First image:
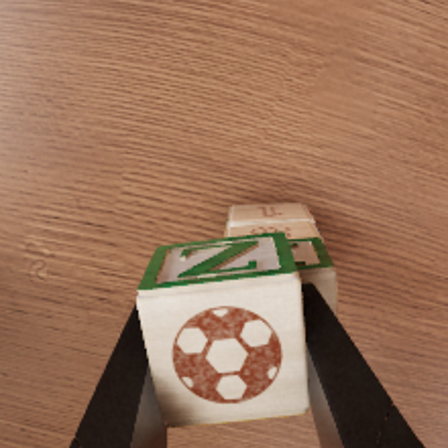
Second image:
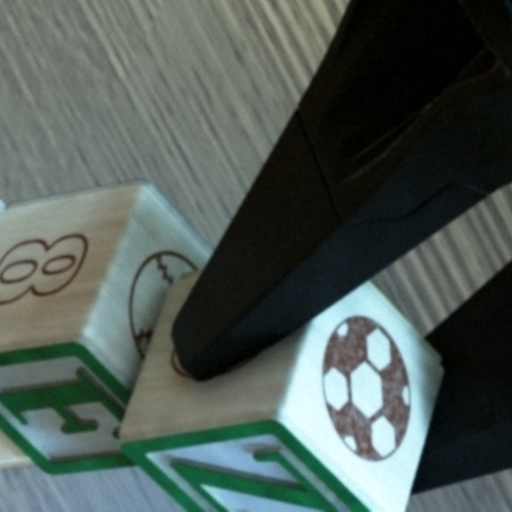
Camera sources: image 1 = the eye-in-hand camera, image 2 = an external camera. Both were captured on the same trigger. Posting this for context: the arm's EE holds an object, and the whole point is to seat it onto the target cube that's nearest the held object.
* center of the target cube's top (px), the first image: (278, 330)
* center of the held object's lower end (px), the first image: (228, 298)
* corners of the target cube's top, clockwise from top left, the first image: (209, 277), (337, 266), (340, 378), (223, 389)
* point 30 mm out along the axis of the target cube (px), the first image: (288, 392)
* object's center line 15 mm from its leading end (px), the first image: (227, 324)
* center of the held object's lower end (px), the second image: (202, 415)
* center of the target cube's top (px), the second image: (173, 317)
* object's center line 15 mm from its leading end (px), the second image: (284, 402)
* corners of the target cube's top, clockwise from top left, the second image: (146, 173), (262, 297), (201, 461), (79, 339)
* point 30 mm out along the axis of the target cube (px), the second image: (339, 289)
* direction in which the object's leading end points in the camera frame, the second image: [-0.75, 0.18, 0.63]
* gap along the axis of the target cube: 0.9 mm
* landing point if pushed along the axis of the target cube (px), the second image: (197, 416)
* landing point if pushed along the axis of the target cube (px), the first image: (228, 297)
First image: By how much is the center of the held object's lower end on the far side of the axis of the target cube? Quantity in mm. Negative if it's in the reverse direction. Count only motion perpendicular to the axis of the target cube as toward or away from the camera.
-9.3
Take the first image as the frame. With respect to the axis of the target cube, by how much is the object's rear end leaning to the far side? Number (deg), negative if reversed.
1
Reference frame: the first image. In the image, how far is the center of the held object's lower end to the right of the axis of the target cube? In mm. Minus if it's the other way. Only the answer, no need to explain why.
-11.3
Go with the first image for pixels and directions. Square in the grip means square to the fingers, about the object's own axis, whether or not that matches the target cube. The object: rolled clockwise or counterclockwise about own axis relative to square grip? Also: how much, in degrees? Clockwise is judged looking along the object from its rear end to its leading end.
0°
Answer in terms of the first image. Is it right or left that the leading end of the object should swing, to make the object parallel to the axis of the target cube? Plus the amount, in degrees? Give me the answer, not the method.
0°
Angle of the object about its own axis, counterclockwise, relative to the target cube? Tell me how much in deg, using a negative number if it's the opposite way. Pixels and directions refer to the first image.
1
